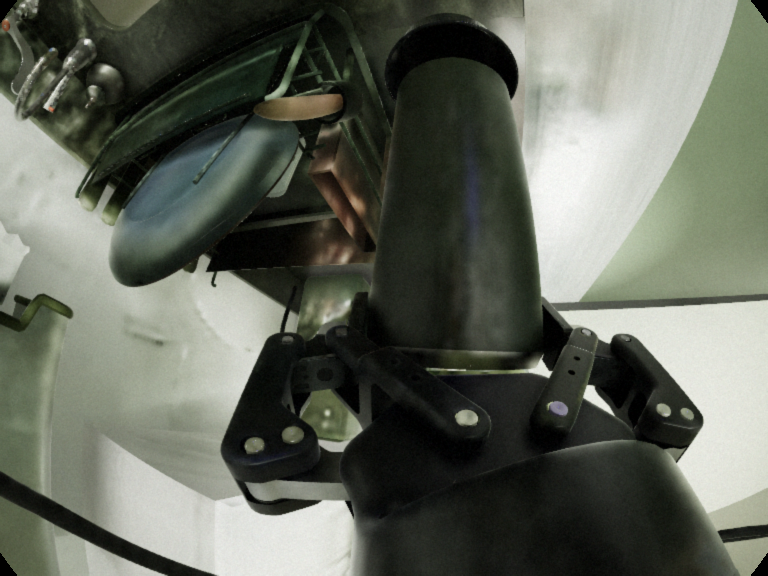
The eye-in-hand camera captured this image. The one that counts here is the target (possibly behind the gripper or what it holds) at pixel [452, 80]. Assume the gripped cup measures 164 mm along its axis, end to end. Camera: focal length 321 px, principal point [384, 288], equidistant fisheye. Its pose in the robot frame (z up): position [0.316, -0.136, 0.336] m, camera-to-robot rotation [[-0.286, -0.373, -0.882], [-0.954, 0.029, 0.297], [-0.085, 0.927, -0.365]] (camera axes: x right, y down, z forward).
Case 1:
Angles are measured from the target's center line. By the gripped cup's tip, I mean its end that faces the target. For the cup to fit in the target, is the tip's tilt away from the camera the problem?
No

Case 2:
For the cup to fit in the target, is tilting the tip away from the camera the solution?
Yes

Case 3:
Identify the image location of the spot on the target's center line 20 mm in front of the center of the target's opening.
[454, 96]

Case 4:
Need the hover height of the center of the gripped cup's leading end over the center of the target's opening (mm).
9

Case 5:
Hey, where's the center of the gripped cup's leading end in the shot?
[453, 98]

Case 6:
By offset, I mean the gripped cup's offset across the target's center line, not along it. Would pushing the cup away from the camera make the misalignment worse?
Yes

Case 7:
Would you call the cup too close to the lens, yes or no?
No

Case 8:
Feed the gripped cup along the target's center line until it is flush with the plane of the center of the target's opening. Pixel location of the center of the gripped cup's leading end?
[452, 91]

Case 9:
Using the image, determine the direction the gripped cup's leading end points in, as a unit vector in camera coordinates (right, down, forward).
[0.07, -0.98, 0.19]

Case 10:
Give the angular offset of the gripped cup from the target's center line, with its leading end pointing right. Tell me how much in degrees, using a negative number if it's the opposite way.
1.5

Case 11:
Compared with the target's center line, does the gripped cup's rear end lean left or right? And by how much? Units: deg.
1.5° left

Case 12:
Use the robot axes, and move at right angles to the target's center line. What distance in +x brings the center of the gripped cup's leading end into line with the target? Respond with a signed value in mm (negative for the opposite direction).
9

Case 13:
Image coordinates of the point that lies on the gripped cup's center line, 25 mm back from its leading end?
[455, 127]

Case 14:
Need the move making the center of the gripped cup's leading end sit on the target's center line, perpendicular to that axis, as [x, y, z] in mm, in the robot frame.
[8.9, -1.1, 0.0]

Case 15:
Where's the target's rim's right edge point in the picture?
[515, 78]

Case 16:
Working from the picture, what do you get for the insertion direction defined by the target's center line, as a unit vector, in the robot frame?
[0.00, 0.00, -1.00]
